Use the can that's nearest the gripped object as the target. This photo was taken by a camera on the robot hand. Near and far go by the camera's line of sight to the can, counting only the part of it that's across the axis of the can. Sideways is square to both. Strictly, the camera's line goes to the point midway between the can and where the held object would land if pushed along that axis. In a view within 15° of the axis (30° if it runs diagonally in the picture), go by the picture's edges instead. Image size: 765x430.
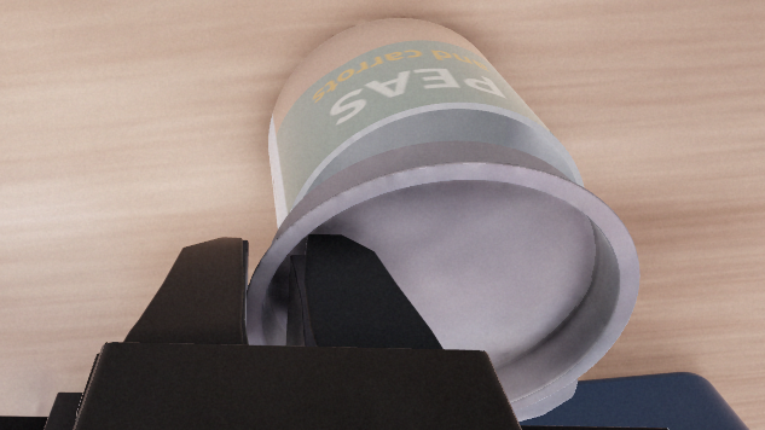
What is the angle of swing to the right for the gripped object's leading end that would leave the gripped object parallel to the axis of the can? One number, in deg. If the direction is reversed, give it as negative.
-7
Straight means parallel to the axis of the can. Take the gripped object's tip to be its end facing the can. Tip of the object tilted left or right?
Right
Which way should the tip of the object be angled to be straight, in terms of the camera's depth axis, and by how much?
Away from the camera, 8°
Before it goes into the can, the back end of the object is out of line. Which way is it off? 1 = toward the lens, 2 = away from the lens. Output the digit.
2
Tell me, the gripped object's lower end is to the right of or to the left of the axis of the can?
Left
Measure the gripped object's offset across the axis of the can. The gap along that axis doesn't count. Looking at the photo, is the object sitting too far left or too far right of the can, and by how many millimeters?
Too far left, 3.2 mm
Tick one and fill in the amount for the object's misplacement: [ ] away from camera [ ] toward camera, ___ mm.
Toward camera, 7.3 mm
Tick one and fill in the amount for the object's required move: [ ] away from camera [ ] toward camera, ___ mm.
Away from camera, 7.3 mm
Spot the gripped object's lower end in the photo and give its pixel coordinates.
[427, 279]
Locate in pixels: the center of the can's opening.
[433, 250]
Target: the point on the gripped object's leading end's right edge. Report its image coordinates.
[597, 227]
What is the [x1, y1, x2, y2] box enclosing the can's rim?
[287, 109, 581, 361]
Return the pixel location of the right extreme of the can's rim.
[579, 190]
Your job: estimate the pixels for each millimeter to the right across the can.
5.0
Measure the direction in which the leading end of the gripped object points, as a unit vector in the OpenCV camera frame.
[-0.01, -0.73, 0.68]
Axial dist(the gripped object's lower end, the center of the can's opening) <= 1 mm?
No
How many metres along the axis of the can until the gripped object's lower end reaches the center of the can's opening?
0.0177 m
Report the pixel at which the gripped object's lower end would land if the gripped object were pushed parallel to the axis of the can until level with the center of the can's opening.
[407, 229]
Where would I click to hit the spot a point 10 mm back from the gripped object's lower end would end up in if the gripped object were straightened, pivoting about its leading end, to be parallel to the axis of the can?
[440, 312]
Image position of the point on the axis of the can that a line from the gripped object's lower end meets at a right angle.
[455, 300]
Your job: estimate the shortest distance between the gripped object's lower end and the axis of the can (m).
0.0079
